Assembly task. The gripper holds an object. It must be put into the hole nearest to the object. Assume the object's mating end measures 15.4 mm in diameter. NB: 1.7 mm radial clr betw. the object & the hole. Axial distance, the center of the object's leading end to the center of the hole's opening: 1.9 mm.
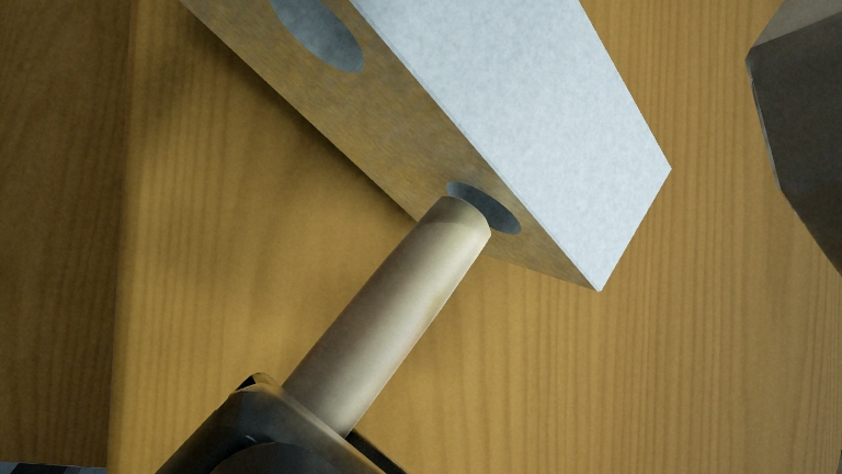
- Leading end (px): [470, 210]
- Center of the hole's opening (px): [482, 208]
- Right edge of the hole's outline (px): [520, 232]
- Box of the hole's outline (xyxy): [446, 181, 521, 234]
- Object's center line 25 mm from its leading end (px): [398, 302]
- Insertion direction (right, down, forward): [0.55, -0.81, 0.20]
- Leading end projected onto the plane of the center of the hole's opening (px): [474, 203]
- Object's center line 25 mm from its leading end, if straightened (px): [405, 308]

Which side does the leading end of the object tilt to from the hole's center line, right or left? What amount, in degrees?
4 degrees right

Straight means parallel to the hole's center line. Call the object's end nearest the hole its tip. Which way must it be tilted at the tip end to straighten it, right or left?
left

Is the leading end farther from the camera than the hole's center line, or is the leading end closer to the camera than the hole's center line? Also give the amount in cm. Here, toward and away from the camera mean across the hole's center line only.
0.02 cm closer

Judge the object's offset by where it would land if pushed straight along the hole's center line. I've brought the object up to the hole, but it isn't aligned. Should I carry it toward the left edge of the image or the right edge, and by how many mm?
The right edge, 2.1 mm

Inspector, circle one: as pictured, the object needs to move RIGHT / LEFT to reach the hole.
Right
